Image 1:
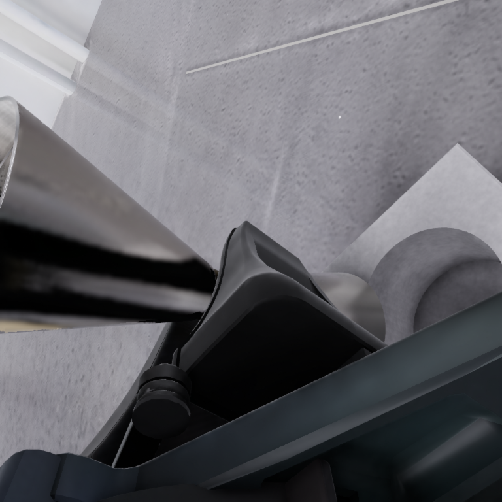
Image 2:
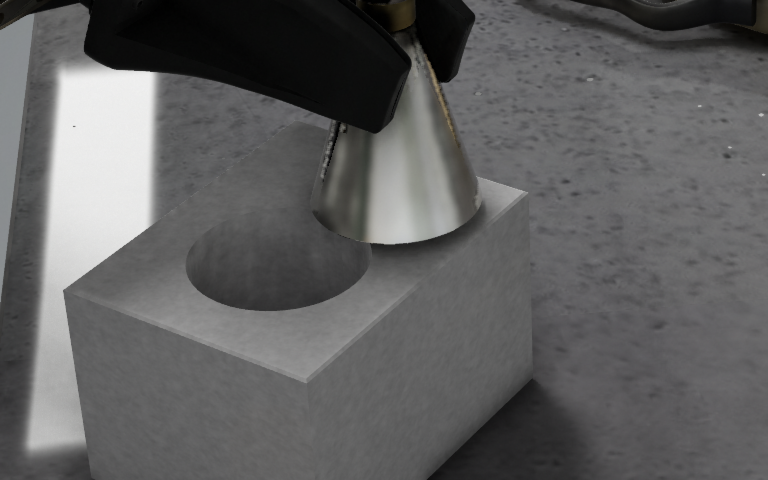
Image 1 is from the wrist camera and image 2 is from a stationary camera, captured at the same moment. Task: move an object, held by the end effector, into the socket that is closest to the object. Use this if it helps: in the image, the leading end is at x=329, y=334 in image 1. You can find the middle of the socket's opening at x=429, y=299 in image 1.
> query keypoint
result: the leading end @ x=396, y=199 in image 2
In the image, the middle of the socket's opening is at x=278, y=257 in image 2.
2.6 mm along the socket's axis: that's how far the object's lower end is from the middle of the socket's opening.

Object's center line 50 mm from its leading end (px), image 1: x=213, y=296
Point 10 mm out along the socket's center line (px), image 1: x=412, y=289
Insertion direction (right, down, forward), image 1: [0.69, 0.32, 0.65]
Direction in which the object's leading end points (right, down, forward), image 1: [0.70, 0.30, 0.65]
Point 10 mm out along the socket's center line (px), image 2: x=275, y=222
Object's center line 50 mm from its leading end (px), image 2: x=386, y=12
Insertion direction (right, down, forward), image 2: [0.05, 0.84, 0.54]
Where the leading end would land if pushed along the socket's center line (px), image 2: x=396, y=208
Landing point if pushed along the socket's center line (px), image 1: x=333, y=336
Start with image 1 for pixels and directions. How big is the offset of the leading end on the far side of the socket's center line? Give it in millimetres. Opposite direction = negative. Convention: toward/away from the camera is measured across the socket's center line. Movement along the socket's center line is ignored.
25.8
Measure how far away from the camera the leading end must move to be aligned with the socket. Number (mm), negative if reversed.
-25.8
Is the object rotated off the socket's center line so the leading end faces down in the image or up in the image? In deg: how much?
Up, 1 degree
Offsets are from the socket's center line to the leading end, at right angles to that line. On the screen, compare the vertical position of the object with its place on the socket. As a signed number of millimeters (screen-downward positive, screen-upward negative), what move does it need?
-22.3 mm
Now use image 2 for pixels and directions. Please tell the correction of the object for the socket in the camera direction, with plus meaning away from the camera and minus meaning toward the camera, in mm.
-18.0 mm
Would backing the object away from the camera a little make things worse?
Yes
